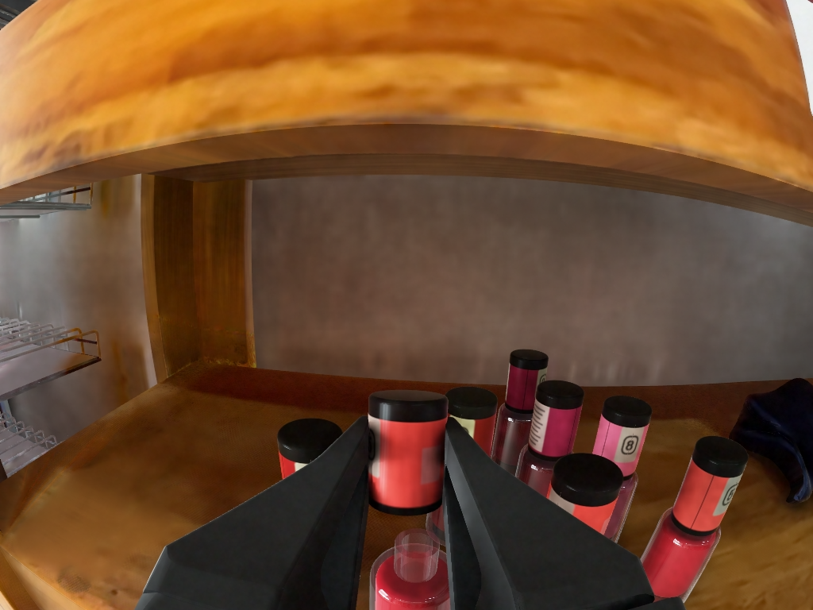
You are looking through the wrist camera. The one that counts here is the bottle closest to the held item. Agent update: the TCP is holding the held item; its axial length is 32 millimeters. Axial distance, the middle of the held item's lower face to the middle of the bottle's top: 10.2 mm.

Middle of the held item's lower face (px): (405, 500)
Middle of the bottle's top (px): (417, 542)
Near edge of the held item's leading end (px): (403, 515)
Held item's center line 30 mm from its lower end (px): (408, 401)
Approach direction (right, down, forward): [-0.03, 0.98, 0.19]
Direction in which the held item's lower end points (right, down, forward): [-0.03, 1.00, -0.07]
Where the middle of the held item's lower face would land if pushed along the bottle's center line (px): (404, 524)
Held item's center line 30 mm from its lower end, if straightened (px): (408, 410)

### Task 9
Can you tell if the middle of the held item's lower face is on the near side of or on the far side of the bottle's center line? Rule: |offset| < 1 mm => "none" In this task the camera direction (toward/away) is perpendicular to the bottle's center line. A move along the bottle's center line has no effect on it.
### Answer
Far side

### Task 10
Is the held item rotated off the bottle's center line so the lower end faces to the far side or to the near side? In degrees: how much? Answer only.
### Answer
Near side, 15 degrees
